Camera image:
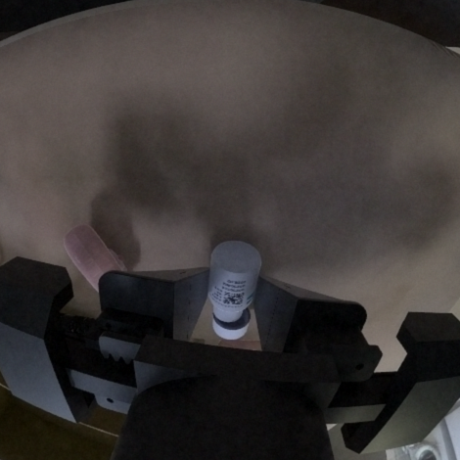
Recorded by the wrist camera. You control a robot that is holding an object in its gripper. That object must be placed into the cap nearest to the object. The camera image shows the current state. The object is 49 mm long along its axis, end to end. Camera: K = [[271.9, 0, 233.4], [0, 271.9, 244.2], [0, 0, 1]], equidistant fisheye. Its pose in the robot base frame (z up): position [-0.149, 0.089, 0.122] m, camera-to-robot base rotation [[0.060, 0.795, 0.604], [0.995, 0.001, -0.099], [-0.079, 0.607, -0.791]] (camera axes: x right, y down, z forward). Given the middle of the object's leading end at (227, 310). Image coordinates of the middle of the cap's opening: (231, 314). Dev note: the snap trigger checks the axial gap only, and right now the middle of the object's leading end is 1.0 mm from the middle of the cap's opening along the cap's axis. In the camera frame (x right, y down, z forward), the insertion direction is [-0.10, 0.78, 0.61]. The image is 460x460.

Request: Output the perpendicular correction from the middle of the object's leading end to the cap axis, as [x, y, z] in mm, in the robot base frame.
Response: [0.5, 2.9, 2.3]

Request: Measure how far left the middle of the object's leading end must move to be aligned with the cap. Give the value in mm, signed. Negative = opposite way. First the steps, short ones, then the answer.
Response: Leading end at (227, 310), cap at (231, 314)
Gap along the axis ≈ 1.0 mm
Pushed straight in, it lands at (227, 311)
Its miss has a component of 4.6 px left
Scale that way ≈ 1.54 px/mm
Offset = 4.6 / 1.54 = 3.0 mm
Answer: -3.0

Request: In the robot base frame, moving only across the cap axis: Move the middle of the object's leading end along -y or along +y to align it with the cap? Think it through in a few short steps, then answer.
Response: Move right ≈ 3.0 mm, along [0.16, 0.99, 0.02]
Move farther from the camera ≈ -2.2 mm, along [0.00, 0.02, -1.00]
y: 3.0 × 0.99 + -2.2 × 0.02 = 2.9 mm
Answer: +y

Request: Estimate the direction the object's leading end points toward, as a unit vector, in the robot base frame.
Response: [0.98, -0.18, -0.02]

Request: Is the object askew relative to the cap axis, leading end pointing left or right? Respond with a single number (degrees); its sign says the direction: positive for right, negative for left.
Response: -1

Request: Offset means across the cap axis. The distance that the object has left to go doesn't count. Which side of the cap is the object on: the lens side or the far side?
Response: the far side

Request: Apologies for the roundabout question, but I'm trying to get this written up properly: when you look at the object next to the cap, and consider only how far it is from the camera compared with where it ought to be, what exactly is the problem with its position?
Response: It's too far from the camera
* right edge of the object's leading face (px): (242, 312)
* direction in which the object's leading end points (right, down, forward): [-0.12, 0.77, 0.63]
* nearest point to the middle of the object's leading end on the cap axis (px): (232, 313)
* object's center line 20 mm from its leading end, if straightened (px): (230, 289)
